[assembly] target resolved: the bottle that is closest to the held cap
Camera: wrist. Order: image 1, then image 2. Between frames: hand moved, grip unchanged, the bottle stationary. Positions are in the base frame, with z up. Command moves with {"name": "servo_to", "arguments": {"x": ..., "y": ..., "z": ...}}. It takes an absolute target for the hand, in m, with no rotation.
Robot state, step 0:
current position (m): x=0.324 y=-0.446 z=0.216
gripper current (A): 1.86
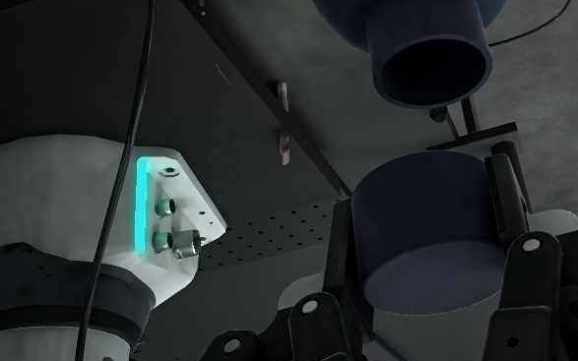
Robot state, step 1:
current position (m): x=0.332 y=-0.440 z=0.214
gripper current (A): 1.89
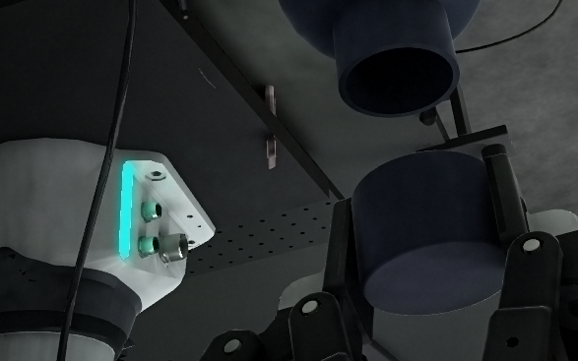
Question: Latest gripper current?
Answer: 1.89 A

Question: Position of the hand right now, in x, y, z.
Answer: x=0.332 y=-0.440 z=0.214

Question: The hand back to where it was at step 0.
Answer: {"name": "servo_to", "arguments": {"x": 0.324, "y": -0.446, "z": 0.216}}

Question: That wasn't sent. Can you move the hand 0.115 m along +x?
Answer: {"name": "servo_to", "arguments": {"x": 0.447, "y": -0.440, "z": 0.214}}

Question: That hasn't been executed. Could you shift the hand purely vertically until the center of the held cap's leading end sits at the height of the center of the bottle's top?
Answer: {"name": "servo_to", "arguments": {"x": 0.332, "y": -0.440, "z": 0.184}}
